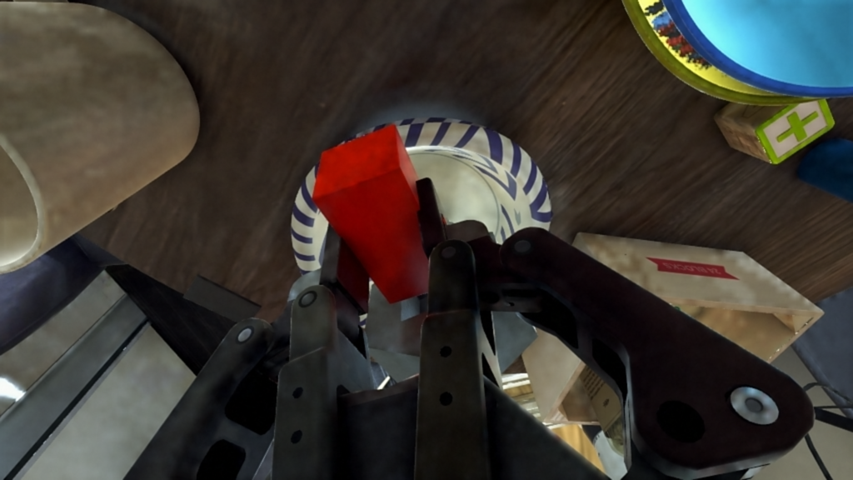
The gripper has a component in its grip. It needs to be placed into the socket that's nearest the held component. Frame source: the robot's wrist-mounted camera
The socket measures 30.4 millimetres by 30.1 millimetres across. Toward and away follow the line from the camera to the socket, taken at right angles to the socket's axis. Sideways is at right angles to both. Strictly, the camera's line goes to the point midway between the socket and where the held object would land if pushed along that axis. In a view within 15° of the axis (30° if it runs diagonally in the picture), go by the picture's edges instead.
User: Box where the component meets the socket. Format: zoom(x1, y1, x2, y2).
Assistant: zoom(270, 90, 510, 330)
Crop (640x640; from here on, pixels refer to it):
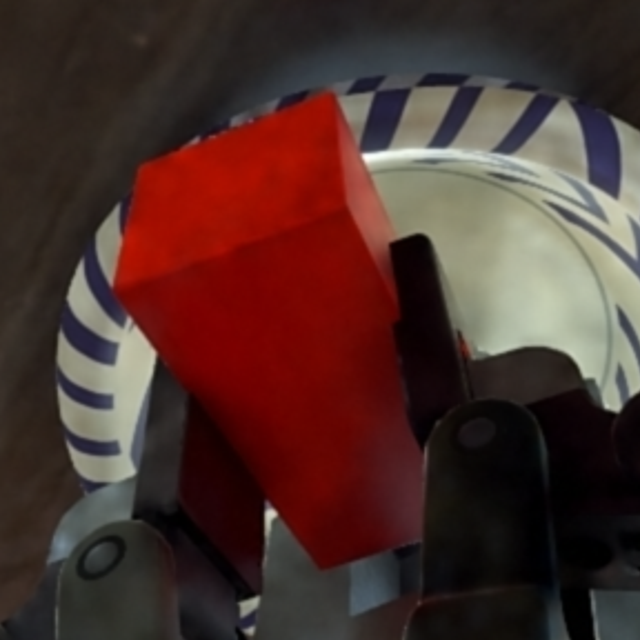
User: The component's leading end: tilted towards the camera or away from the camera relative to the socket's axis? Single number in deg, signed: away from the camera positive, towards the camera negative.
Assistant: 13
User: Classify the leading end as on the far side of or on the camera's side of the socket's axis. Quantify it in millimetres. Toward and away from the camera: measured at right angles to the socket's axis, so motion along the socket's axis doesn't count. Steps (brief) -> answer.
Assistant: Leading end at (397, 478), socket at (427, 520)
Gap along the axis ≈ 9.4 mm
Pushed straight in, it lands at (423, 516)
Its miss has a component of 6.2 px away from the camera
Scale that way ≈ 3.48 px/mm
Offset = 6.2 / 3.48 = 1.8 mm
Answer: 1.8 mm to the far side
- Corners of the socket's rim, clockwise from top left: (352, 498), (498, 434), (519, 548), (347, 618)
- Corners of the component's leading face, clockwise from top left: (313, 442), (468, 391), (496, 520), (317, 575)
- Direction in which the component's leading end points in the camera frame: [0.33, 0.67, 0.67]
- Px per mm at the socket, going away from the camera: 3.5
